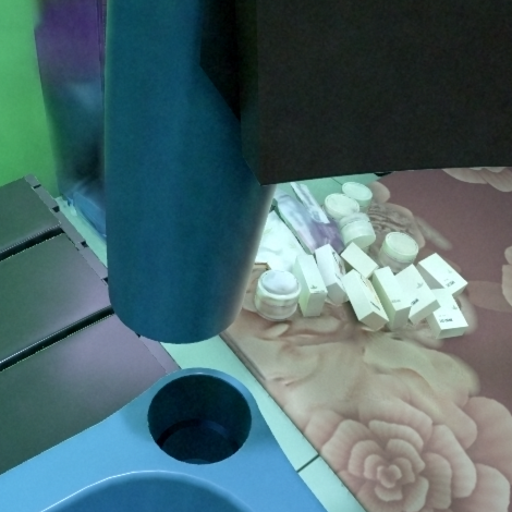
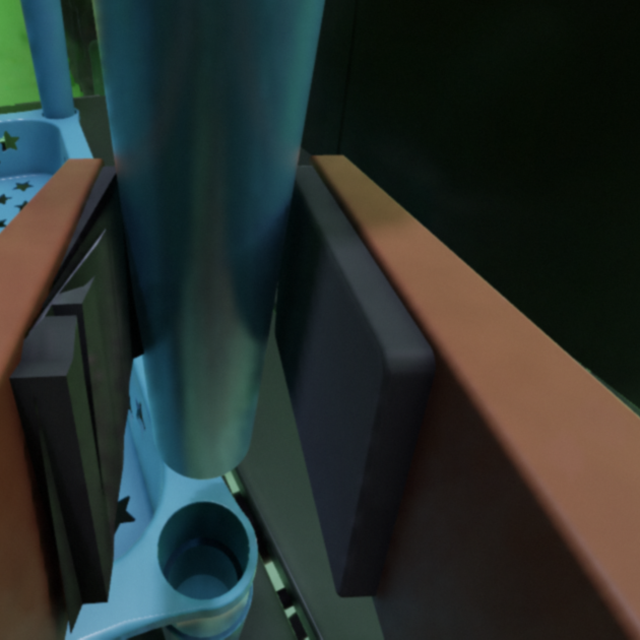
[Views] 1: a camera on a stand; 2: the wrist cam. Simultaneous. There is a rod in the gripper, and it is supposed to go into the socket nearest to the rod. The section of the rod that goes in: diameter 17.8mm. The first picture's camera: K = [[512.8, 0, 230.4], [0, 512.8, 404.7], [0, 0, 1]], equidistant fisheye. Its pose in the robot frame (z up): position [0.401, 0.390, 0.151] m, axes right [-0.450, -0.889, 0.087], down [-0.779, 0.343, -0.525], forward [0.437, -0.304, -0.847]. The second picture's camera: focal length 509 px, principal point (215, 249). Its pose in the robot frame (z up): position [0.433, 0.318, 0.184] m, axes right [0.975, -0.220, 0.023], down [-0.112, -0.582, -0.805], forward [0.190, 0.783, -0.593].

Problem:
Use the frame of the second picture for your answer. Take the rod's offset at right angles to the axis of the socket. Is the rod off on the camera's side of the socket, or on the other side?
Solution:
the other side
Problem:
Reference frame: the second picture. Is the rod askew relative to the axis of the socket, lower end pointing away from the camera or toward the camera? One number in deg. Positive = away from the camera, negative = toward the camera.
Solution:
+4
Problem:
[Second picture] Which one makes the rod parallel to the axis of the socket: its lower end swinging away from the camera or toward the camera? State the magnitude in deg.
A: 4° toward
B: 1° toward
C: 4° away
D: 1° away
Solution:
A
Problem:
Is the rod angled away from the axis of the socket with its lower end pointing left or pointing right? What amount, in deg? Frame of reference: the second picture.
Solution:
0°
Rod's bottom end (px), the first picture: (175, 297)
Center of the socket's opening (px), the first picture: (199, 416)
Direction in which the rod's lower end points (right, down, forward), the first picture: [-0.16, 0.54, 0.83]
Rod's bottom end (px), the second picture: (202, 434)
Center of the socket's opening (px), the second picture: (203, 546)
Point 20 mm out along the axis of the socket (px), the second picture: (204, 498)
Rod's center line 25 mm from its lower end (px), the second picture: (203, 347)
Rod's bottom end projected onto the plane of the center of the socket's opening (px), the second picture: (201, 524)
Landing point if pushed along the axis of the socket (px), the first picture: (175, 423)
